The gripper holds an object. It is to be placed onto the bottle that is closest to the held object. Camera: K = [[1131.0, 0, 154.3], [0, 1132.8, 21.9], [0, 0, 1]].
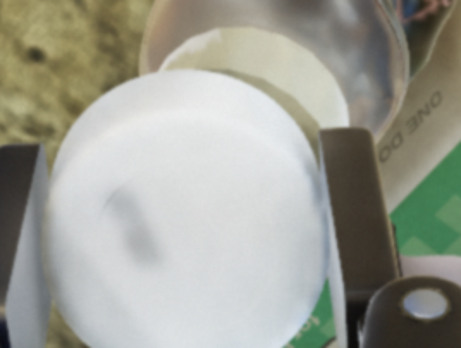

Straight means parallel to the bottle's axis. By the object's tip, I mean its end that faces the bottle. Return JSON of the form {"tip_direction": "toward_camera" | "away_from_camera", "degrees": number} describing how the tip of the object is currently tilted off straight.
{"tip_direction": "away_from_camera", "degrees": 17}
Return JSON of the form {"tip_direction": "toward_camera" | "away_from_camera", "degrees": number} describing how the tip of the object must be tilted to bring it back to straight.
{"tip_direction": "toward_camera", "degrees": 17}
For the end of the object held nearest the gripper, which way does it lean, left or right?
right
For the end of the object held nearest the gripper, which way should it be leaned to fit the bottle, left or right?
left
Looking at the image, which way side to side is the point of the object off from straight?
Left
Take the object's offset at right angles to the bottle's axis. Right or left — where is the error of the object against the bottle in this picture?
Left
